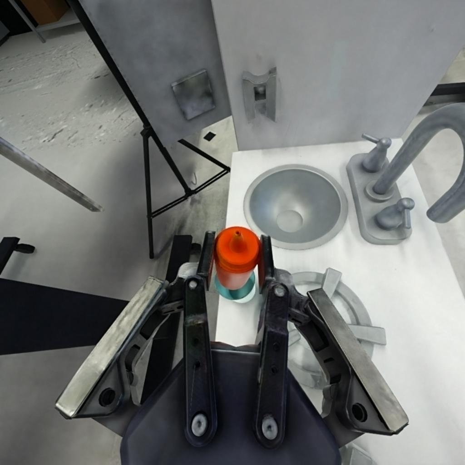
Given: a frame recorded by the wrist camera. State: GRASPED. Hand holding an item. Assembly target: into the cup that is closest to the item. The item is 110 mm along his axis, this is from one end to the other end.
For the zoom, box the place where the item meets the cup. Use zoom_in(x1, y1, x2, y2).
zoom_in(140, 210, 280, 350)
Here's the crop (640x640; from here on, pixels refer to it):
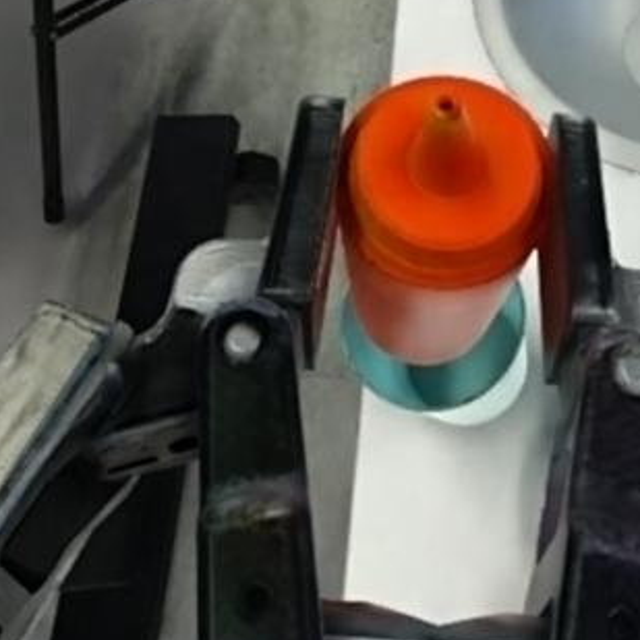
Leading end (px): (424, 292)
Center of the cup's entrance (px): (430, 312)
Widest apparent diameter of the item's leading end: 143 px
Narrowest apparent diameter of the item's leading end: 141 px
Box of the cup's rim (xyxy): [343, 226, 520, 406]
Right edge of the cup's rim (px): (521, 309)
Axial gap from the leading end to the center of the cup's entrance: 12 mm
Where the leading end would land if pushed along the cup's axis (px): (432, 303)
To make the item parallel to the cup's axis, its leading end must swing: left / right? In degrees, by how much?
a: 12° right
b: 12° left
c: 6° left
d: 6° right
a
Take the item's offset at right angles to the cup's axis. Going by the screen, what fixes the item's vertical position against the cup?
Bring it lower
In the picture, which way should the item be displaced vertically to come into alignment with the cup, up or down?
Down
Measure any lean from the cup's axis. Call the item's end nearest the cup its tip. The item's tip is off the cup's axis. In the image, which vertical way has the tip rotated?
Up
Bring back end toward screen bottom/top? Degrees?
Toward screen top, 2°
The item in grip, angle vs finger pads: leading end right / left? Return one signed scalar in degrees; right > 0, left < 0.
+1
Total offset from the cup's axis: 2 mm
